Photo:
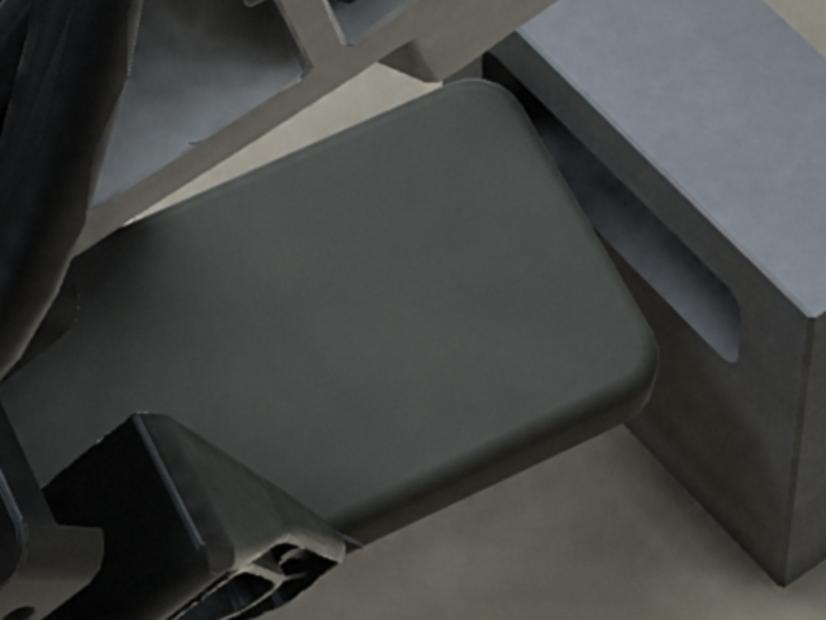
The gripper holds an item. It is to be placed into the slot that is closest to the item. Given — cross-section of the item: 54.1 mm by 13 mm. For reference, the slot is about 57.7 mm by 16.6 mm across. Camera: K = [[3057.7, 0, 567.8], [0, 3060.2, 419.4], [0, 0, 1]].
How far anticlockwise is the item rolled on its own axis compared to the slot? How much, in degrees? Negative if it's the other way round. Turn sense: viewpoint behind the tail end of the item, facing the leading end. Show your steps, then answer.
Across its leading end, its midline runs from (507, 94) to (666, 368)
Matched to the slot, that would run from (507, 112) to (667, 352)
So it's rolled about 11° clockwise
Answer: -11
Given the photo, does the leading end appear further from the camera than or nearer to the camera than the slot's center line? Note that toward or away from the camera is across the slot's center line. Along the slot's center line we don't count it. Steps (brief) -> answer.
Leading end at (585, 229), slot at (607, 204)
Gap along the axis ≈ 3.9 mm
Pushed straight in, it lands at (607, 215)
Its miss has a component of 5.7 px further from the camera
Scale that way ≈ 2.76 px/mm
Offset = 5.7 / 2.76 = 2.1 mm
Answer: Further
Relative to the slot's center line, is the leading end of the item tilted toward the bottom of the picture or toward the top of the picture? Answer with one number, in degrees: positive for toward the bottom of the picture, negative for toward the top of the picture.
7
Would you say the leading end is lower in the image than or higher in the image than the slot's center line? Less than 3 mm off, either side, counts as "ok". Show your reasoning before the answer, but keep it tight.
Leading end at (585, 229), slot at (607, 204)
Gap along the axis ≈ 3.9 mm
Pushed straight in, it lands at (607, 215)
Its miss has a component of 9.1 px toward the bottom of the picture
Scale that way ≈ 7.14 px/mm
Offset = 9.1 / 7.14 = 1.3 mm
Answer: ok
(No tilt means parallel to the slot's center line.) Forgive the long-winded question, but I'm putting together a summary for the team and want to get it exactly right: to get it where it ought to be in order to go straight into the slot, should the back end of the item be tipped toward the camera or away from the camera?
Toward
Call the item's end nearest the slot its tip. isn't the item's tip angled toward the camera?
yes
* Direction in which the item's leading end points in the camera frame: [0.88, -0.41, 0.22]
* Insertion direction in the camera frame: [0.79, -0.51, 0.34]
